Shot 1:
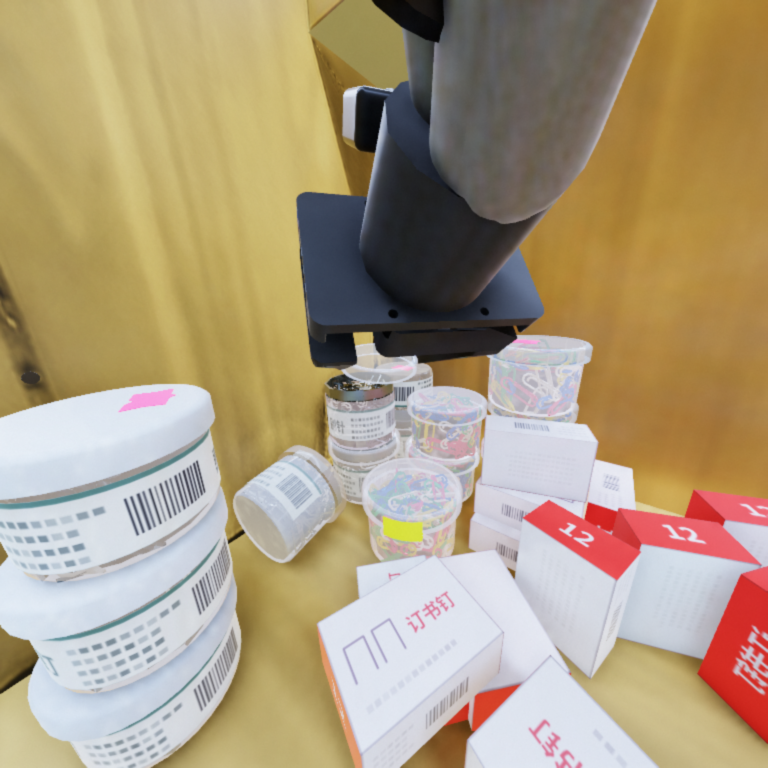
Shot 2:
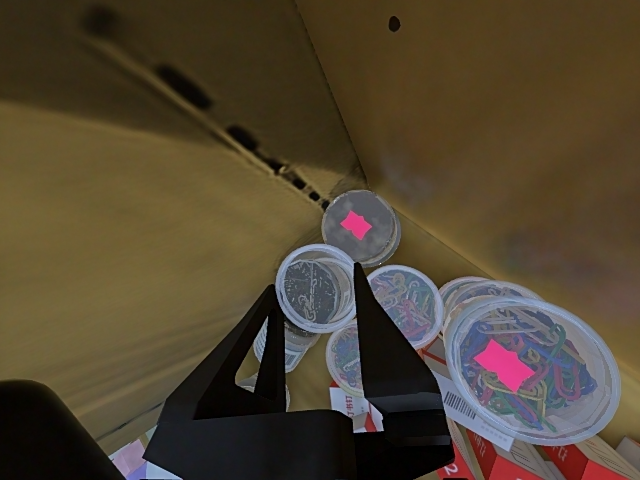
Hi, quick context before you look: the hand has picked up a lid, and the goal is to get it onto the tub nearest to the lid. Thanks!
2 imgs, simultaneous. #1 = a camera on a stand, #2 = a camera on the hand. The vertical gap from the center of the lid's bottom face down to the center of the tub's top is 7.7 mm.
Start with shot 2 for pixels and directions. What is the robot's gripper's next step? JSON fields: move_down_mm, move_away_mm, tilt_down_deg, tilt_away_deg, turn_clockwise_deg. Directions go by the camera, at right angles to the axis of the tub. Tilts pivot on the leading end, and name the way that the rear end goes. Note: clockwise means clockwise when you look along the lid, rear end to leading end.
{"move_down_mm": 2.7, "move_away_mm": 15.9, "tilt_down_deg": -10, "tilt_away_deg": 1, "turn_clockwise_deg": 0}
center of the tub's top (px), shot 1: [359, 380]
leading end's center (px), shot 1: [379, 366]
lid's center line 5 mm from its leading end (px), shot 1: [379, 360]
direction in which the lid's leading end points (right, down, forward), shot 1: [-0.04, 0.89, 0.45]
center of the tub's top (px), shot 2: [303, 294]
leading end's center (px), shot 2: [319, 286]
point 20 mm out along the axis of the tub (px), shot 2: [290, 298]
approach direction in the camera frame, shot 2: [0.33, 0.11, 0.94]
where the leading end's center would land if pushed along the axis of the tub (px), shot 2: [323, 285]
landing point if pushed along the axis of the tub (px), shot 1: [379, 376]

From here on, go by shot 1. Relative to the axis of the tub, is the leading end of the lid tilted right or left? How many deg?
4 degrees left
